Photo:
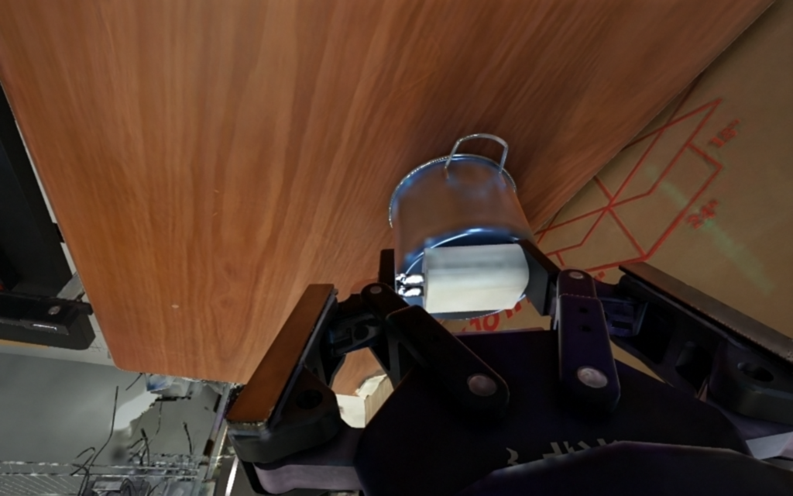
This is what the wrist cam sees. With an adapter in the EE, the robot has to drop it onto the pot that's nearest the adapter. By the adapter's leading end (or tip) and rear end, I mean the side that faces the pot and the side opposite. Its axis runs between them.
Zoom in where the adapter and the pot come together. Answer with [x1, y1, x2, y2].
[280, 90, 630, 440]
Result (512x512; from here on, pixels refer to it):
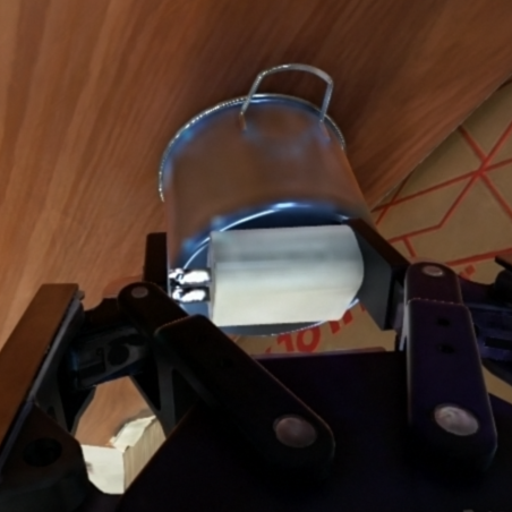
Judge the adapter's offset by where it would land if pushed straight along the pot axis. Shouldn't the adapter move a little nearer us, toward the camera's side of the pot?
No
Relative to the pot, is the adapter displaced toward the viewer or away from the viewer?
Toward the viewer
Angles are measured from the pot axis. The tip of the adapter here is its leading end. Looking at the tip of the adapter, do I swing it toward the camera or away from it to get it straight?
Away
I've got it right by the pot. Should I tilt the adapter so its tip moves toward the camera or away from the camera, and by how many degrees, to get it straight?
Tip away from the camera, 6.1°
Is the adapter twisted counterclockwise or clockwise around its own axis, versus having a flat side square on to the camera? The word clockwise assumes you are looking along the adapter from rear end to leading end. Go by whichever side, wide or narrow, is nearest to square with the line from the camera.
Clockwise
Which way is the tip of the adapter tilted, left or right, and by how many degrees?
Right, 1.8 degrees
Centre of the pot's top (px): (278, 284)
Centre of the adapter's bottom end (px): (271, 250)
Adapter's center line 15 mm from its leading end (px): (278, 285)
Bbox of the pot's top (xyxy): [175, 211, 384, 338]
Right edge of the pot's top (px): (386, 261)
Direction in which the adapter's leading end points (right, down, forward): [-0.04, -0.80, 0.60]
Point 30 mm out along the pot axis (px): (294, 349)
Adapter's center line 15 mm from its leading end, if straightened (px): (279, 282)
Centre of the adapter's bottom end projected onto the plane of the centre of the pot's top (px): (269, 244)
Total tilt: 6.4°
